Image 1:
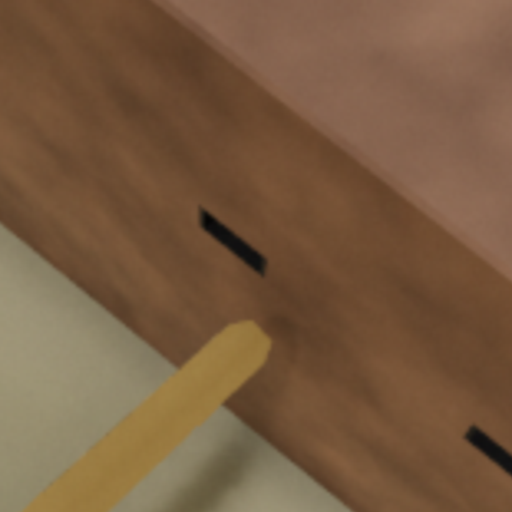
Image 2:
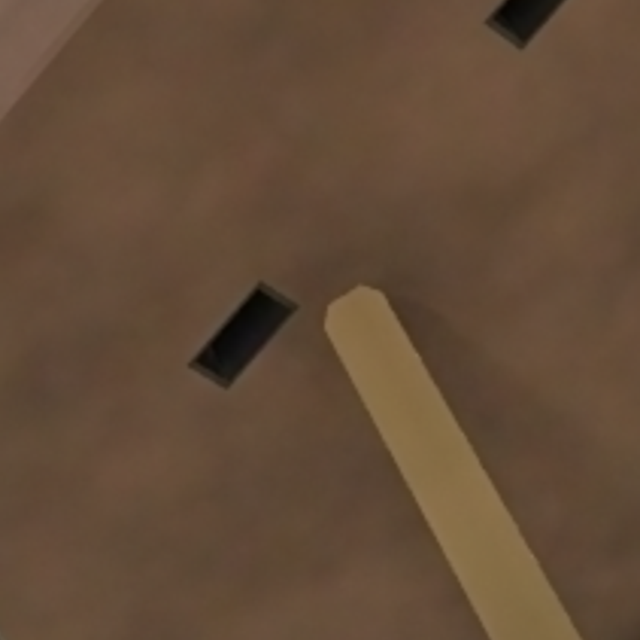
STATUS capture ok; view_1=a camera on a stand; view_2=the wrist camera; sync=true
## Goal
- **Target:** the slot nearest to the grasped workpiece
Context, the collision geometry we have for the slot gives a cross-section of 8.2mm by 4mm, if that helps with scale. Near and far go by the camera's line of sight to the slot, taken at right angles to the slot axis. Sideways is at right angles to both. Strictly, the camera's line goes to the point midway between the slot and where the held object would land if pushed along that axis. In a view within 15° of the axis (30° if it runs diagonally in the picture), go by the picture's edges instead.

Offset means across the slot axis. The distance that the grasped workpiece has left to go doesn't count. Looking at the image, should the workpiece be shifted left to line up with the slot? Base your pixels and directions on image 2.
Yes

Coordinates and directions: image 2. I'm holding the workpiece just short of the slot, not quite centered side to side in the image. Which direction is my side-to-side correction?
Leftward.

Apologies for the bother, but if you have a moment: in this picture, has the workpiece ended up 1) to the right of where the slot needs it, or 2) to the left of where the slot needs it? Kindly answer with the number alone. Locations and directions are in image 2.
1

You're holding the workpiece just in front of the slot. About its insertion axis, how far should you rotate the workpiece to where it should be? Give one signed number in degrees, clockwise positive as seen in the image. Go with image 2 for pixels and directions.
-20°

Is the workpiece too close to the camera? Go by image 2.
Yes.

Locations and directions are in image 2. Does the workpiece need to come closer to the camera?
No.

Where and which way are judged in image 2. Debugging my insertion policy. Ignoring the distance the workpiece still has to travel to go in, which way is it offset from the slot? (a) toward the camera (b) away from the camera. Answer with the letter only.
a

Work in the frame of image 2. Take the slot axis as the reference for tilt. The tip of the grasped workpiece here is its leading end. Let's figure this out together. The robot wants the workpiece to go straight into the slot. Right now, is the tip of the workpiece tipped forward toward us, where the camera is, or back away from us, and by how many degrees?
Forward toward us, 2 degrees.
